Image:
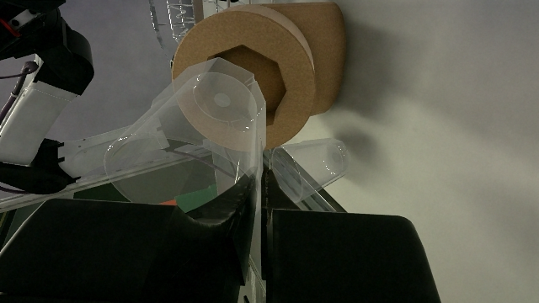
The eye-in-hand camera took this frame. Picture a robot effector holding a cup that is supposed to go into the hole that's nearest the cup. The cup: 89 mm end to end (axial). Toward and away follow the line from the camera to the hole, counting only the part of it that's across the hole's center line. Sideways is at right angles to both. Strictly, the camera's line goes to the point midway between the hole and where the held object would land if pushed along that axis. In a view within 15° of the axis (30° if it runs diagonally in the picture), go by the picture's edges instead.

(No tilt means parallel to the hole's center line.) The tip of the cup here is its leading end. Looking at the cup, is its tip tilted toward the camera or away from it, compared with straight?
toward
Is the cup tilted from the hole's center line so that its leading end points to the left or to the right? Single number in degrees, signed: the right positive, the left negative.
-5
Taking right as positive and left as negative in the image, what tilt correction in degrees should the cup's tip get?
5°
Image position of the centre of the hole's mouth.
(242, 93)
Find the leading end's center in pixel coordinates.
(223, 97)
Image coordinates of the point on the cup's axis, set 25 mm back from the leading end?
(215, 117)
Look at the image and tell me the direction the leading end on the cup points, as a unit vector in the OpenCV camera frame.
[0.11, -0.72, 0.68]
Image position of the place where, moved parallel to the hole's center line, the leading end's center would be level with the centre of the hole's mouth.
(227, 91)
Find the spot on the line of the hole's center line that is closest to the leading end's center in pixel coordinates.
(239, 99)
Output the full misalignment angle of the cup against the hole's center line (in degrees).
12
